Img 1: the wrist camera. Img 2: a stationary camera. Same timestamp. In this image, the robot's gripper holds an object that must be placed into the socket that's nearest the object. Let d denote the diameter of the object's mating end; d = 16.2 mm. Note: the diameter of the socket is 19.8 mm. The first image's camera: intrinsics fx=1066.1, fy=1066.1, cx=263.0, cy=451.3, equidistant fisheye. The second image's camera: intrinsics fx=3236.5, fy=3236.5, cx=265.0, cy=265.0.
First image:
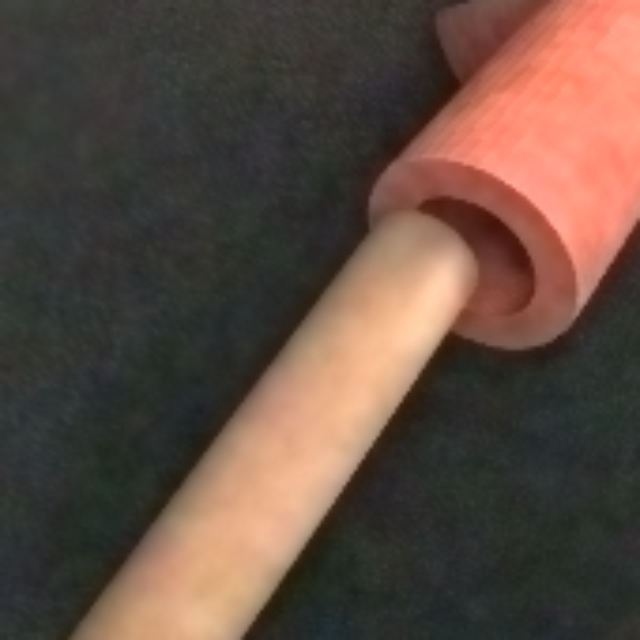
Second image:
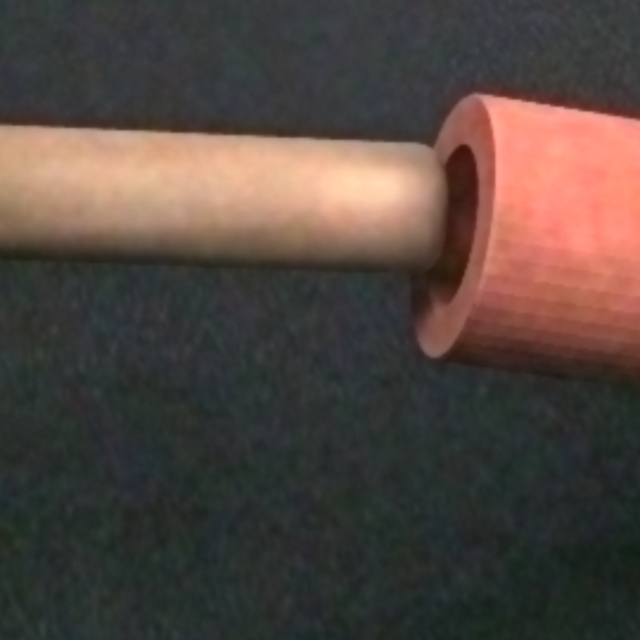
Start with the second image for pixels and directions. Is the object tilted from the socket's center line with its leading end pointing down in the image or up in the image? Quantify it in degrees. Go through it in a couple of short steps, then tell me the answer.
Leading end at [436, 209]
50 mm back along its center line: [24, 197]
If it were straight, that would be at [30, 145]
The difference has a component of 52.7 px down in the image
At about 8.56 px/mm, that's 52.7 / 8.56 = 6.2 mm
Its back end leans asin(6.2 / 50) = 7° that way, so its leading end points up in the image
Answer: up, 7°
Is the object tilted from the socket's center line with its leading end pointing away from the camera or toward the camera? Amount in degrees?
toward, 1°
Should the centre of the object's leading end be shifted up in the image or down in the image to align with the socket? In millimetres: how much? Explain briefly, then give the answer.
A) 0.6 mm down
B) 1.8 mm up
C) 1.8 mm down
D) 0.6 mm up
Leading end at [436, 209], socket at [451, 226]
Gap along the axis ≈ 0.7 mm
Pushed straight in, it lands at [442, 210]
Its miss has a component of 14.7 px up in the image
Scale that way ≈ 8.36 px/mm
Offset = 14.7 / 8.36 = 1.8 mm
Answer: C
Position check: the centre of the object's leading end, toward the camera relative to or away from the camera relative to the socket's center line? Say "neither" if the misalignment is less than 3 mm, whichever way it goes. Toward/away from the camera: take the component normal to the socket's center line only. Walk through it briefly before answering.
The second image: leading end at [436, 209], socket at [451, 226]
The first image: leading end at [432, 245], socket at [469, 258]
Let g be the gap along the axis, d the offset away from the second image's camera, and s the offset downward in the second image
s ≈ -1.8 mm
In the second image it looks 2.1 mm out along the axis: 0.96 g + 0.28 d = 2.1
In the first image it looks -5.0 mm across the axis (right is positive): -0.78 d + 0.63 s = -5.0
Solving: g = 0.7 mm, d = 5.0 mm
Answer: away
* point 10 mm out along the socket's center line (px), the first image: [432, 305]
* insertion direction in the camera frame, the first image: [0.57, -0.70, 0.43]
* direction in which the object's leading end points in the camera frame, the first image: [0.54, -0.77, 0.34]
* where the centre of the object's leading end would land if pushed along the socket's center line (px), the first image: [434, 242]
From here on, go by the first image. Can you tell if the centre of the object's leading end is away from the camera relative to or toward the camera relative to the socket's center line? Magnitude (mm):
away, 1.9 mm
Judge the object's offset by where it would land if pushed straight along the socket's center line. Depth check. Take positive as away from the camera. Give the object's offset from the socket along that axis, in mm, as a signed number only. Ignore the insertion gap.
+1.9
